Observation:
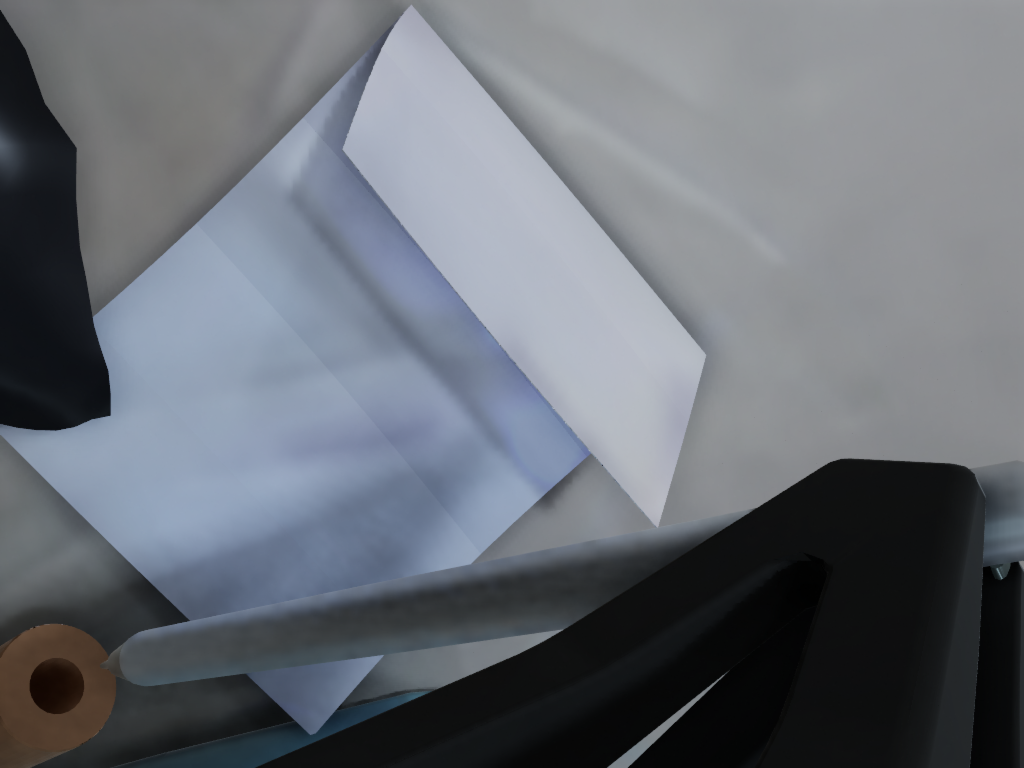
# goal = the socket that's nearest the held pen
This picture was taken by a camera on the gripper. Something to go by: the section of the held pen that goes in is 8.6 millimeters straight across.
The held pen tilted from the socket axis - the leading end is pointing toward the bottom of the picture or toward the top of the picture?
Up
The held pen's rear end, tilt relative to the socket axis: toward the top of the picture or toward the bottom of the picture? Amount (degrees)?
Down, 10°
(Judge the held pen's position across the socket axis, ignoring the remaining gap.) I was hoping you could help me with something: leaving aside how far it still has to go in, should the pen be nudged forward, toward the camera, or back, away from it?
back
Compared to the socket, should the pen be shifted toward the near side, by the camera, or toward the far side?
Toward the far side, 7.9 mm.
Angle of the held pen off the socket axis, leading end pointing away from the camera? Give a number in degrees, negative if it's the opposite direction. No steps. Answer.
-1
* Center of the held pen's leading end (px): (102, 665)
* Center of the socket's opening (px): (57, 685)
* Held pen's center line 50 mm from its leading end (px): (311, 631)
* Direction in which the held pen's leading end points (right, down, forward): [-0.77, 0.24, 0.59]
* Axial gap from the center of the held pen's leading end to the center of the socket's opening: 30.8 mm
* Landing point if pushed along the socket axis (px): (19, 708)
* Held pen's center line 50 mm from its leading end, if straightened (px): (279, 573)
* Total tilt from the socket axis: 10°
